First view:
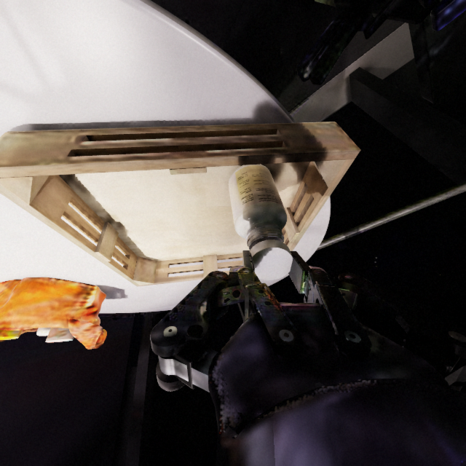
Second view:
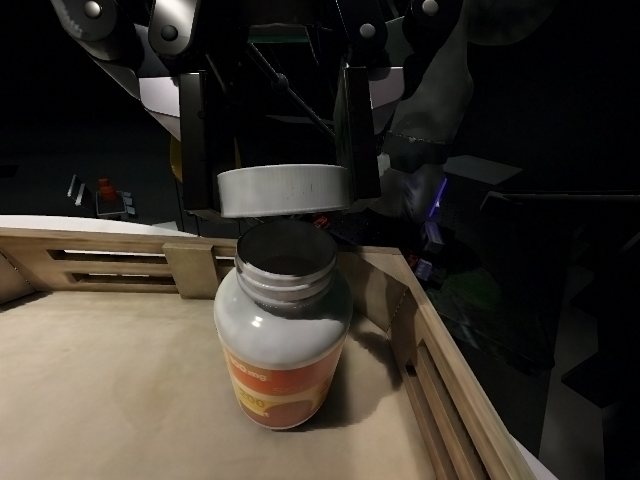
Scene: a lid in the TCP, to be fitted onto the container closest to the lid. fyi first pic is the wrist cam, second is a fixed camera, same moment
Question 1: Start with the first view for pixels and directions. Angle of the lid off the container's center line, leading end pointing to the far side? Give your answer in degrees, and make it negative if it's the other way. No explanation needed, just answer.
26
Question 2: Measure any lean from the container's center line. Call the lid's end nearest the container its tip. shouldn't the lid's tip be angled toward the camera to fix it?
yes
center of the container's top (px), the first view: (266, 245)
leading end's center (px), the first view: (269, 256)
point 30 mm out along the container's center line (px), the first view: (273, 274)
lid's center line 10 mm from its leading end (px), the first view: (270, 264)
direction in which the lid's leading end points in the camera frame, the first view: [0.01, -0.53, 0.85]
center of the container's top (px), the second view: (287, 242)
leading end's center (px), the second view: (288, 211)
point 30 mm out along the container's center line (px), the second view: (290, 154)
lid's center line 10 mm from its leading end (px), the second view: (285, 179)
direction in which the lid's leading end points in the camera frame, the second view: [0.07, 0.98, 0.17]
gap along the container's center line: 1.3 cm
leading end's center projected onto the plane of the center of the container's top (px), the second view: (287, 243)
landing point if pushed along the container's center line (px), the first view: (266, 245)
